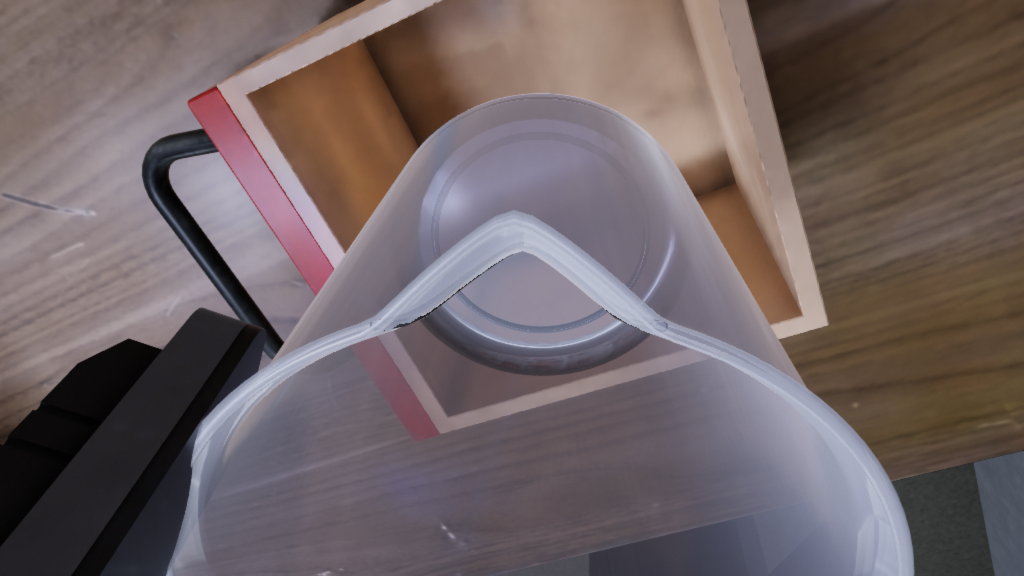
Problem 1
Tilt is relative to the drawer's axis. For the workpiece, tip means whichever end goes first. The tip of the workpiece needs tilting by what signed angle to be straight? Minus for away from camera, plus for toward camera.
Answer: +3°
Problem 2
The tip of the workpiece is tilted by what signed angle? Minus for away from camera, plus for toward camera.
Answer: -3°
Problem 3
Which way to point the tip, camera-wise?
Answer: Toward the camera.
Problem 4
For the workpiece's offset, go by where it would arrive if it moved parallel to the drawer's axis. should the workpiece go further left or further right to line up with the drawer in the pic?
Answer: further left
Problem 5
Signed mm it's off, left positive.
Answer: -0.7 mm
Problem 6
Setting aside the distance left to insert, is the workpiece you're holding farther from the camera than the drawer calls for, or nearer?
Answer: Farther
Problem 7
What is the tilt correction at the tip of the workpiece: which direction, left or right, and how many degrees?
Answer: Right, 2°
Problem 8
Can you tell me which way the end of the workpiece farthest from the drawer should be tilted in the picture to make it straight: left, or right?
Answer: Left
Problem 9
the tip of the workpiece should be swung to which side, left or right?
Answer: right
